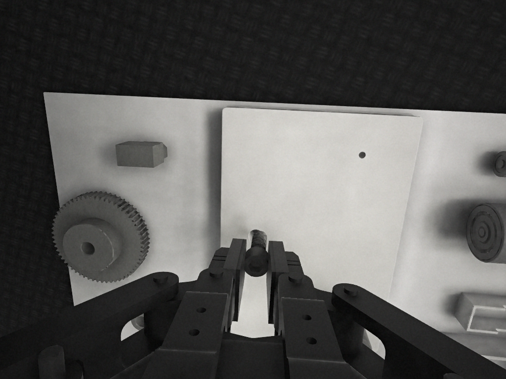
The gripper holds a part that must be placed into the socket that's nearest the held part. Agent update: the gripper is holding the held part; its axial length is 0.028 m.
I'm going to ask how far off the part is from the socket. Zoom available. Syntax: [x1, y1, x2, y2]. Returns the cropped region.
[190, 190, 290, 290]
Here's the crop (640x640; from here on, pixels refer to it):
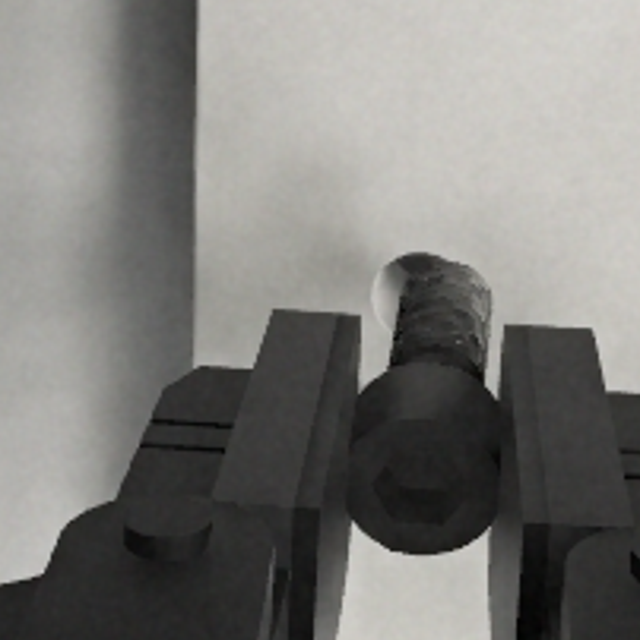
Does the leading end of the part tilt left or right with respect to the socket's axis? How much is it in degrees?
left, 1°
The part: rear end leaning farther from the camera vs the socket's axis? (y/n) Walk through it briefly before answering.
If it were straight, the part would be seen about 26° from end-on
It's seen about 30° from end-on
Its rear end leans 30 - 26 = 4° farther from the camera, so its leading end points closer to the camera
Final answer: yes
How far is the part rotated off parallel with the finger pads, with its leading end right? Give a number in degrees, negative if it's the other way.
3
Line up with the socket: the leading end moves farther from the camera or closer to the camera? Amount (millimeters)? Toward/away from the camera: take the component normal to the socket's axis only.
farther, 6.3 mm
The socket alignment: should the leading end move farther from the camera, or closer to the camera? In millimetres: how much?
farther, 6.3 mm
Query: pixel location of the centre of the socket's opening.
[420, 298]
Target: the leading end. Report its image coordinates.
[446, 300]
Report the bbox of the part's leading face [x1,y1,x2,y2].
[401, 259, 492, 339]
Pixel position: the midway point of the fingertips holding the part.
[422, 475]
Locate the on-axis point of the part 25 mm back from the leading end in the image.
[423, 466]
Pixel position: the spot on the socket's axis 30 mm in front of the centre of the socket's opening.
[387, 459]
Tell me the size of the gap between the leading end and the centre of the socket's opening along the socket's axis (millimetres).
12.6 mm
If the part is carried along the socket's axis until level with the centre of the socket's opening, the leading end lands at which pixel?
[457, 242]
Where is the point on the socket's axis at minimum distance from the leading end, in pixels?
[408, 359]
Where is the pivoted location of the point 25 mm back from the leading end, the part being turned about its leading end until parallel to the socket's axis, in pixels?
[421, 442]
